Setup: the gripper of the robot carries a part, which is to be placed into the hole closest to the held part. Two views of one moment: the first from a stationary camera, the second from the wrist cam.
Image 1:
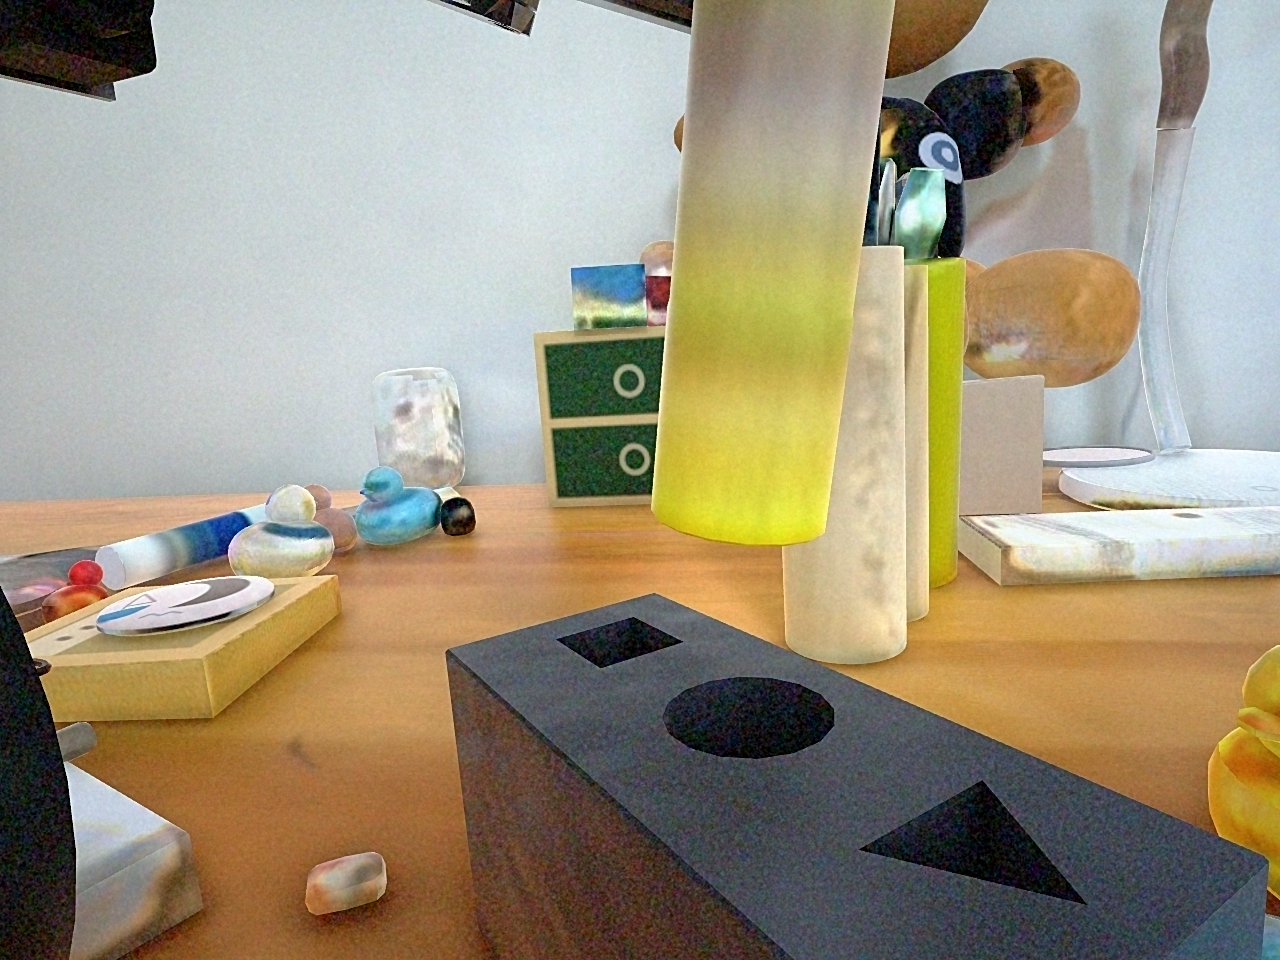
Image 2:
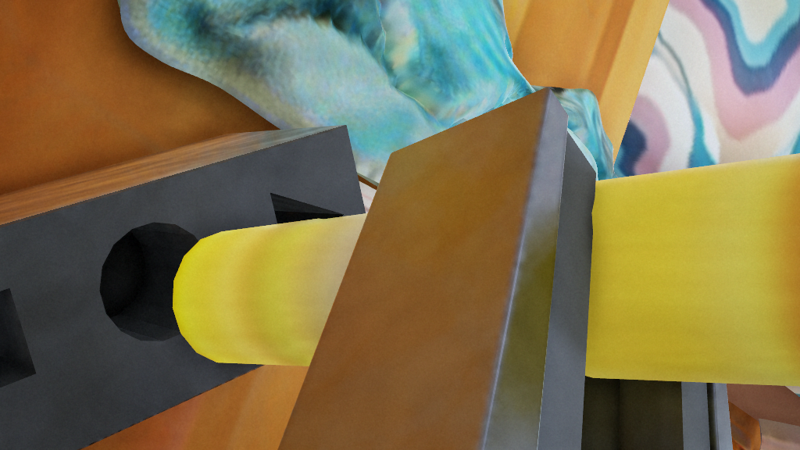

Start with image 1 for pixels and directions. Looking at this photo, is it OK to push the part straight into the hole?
Not yet. Tilt the part's rear end 8.5° left and 2.6° farther from the camera, pivoting on its leading end. Then push it straight in.
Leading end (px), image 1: (737, 519)
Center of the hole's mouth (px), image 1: (747, 713)
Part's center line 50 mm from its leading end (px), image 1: (783, 95)
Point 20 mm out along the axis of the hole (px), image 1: (740, 570)
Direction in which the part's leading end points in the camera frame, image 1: [-0.07, 0.97, 0.24]
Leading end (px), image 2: (228, 297)
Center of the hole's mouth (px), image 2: (158, 282)
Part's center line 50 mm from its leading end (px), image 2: (448, 286)
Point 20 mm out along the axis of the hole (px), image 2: (208, 291)
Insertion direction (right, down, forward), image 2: [-0.64, -0.04, 0.77]
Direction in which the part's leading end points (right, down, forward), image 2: [-0.71, 0.08, 0.70]
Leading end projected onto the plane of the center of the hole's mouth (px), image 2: (159, 283)
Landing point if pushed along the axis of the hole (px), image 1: (746, 714)
